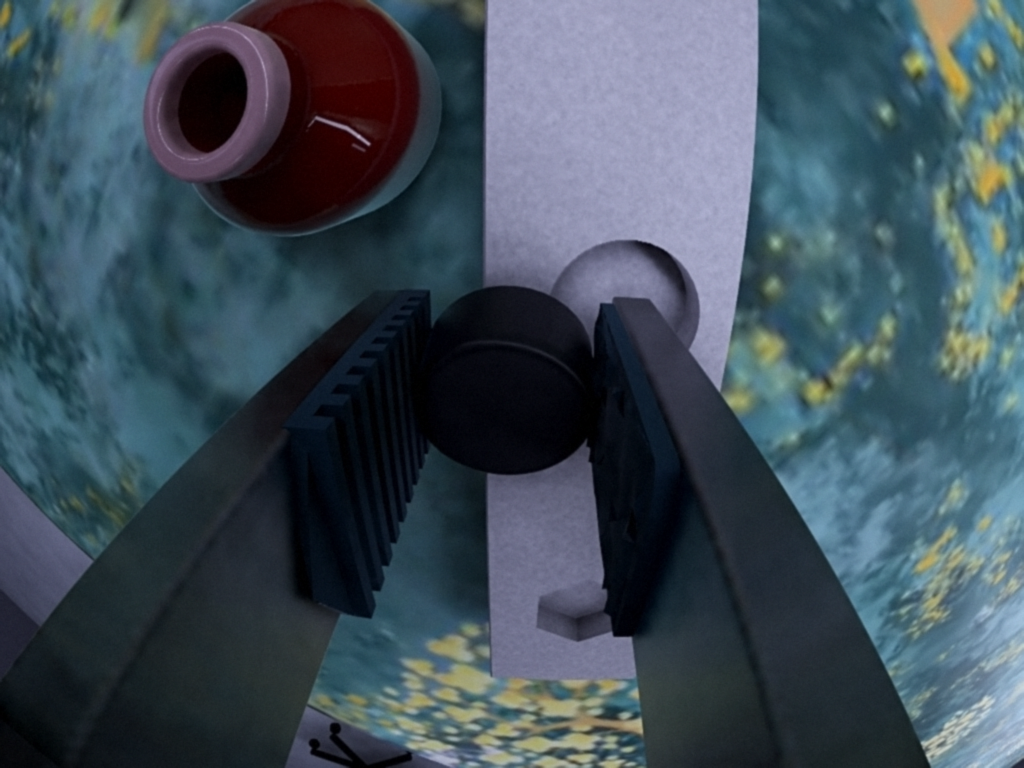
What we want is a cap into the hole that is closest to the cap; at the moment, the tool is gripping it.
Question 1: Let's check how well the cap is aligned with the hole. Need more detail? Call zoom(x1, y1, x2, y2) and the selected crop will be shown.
zoom(260, 20, 850, 610)
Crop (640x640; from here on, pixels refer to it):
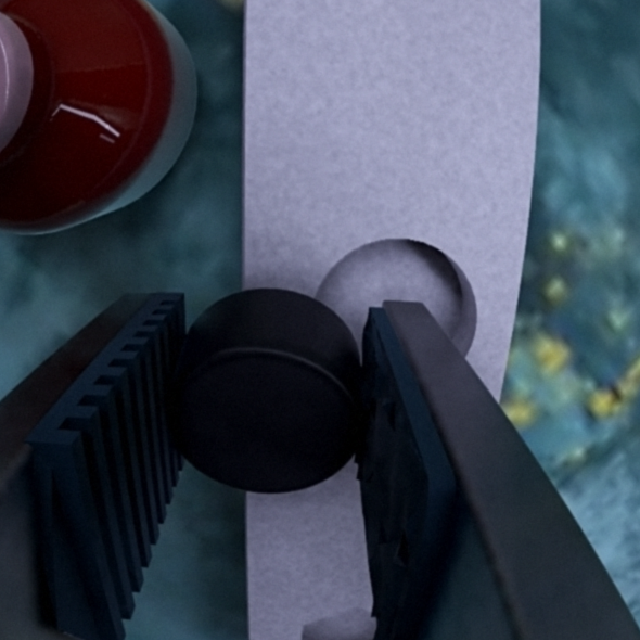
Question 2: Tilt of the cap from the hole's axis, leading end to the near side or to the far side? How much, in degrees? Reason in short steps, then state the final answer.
If it were straight, the cap would be seen about 23° from end-on
It's seen about 36° from end-on
Its tail end leans 36 - 23 = 13° to the far side, so its leading end points to the near side
Answer: Near side, 13°
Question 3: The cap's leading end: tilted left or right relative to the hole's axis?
Right
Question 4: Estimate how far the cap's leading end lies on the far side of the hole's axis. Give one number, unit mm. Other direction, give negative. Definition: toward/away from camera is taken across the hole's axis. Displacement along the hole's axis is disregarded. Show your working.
Leading end at (270, 366), hole at (395, 323)
Gap along the axis ≈ 7.3 mm
Pushed straight in, it lands at (273, 348)
Its miss has a component of 5.8 px to the far side
Scale that way ≈ 6.05 px/mm
Offset = 5.8 / 6.05 = 1.0 mm
Answer: 1.0
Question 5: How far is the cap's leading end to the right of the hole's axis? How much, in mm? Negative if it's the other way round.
-19.6
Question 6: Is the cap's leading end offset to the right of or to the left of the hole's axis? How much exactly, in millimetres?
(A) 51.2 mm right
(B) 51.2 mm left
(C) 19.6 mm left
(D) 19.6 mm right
C
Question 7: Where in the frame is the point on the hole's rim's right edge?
(477, 310)
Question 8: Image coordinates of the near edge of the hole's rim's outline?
(384, 239)
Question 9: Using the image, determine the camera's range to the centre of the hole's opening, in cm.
8.4 cm
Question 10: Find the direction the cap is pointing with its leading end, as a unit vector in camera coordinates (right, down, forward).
[0.06, -0.62, 0.78]
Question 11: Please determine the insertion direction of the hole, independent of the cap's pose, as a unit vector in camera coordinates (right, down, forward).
[0.05, -0.44, 0.90]
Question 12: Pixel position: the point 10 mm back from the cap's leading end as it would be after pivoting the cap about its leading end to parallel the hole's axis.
(266, 397)
